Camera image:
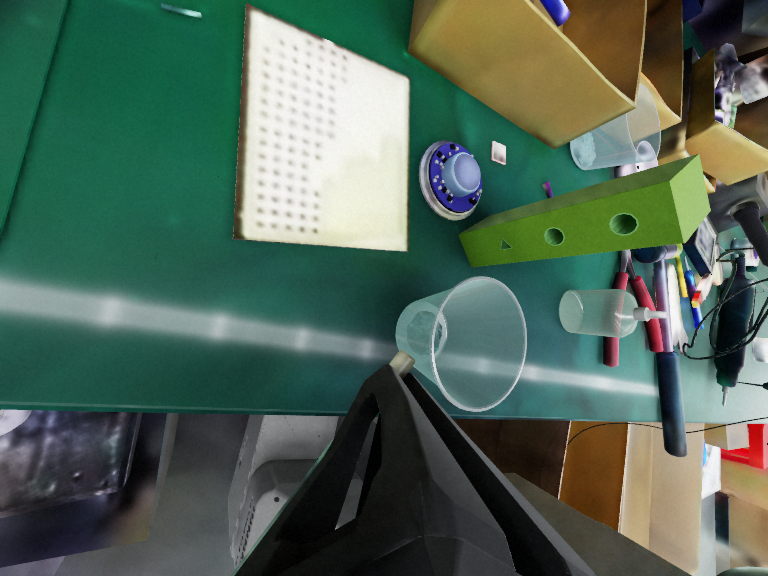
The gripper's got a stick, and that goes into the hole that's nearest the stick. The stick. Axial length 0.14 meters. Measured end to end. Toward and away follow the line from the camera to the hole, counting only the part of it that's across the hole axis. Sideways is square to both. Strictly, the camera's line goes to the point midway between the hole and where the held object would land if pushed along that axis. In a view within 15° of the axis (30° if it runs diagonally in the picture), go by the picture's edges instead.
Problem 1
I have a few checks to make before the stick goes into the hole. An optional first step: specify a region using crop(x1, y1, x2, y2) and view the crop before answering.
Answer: crop(290, 190, 580, 480)
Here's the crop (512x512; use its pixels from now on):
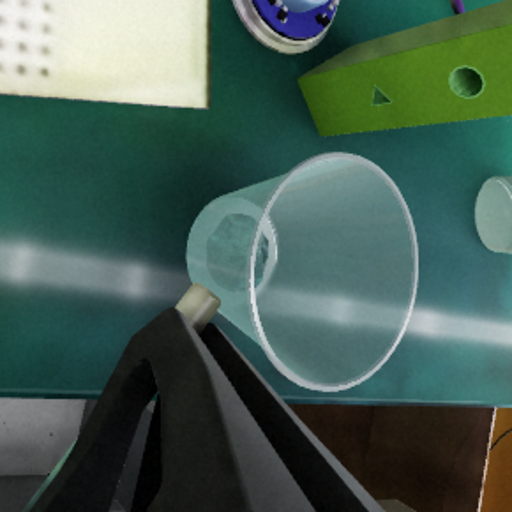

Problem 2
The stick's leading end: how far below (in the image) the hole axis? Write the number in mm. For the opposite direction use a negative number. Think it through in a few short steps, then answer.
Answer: Leading end at x=209, y=291, hole at x=466, y=82
Gap along the axis ≈ 123.6 mm
Pushed straight in, it lands at x=469, y=85
Its miss has a component of 4.8 px toward the bottom of the picture
Scale that way ≈ 2.99 px/mm
Offset = 4.8 / 2.99 = 1.6 mm
=> 1.6

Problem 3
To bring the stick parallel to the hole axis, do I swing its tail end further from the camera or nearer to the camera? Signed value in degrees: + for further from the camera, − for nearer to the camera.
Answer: -20

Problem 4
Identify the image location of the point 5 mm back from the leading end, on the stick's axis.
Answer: x=196, y=307

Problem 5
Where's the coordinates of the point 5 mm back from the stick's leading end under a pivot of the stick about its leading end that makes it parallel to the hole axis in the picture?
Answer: x=193, y=303

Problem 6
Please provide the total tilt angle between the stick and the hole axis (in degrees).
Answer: 25 degrees
